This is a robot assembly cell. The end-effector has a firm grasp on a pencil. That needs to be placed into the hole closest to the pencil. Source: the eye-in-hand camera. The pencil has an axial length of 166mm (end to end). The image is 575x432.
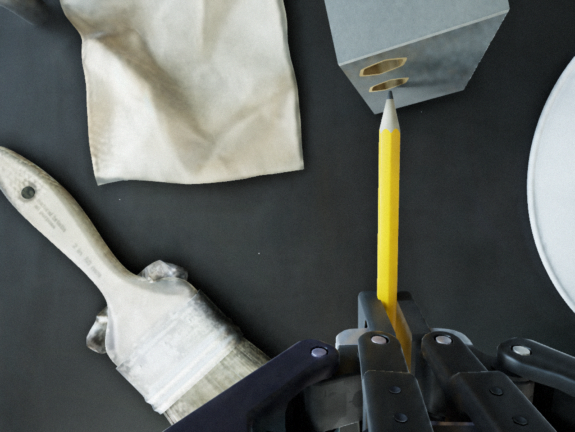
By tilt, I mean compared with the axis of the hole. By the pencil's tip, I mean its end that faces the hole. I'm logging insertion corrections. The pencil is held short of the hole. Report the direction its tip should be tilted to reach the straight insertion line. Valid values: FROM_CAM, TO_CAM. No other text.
FROM_CAM
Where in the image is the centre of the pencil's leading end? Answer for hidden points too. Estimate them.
[390, 90]
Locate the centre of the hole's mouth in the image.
[388, 85]
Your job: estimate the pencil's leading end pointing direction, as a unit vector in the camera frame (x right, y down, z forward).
[-0.02, -0.99, -0.15]
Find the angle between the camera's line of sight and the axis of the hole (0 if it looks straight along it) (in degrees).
78 degrees
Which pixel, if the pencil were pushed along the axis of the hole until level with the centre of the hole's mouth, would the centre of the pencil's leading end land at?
[388, 84]
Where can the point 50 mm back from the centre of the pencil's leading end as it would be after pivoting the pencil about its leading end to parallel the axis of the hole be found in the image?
[418, 227]
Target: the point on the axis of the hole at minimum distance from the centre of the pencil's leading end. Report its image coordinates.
[389, 90]
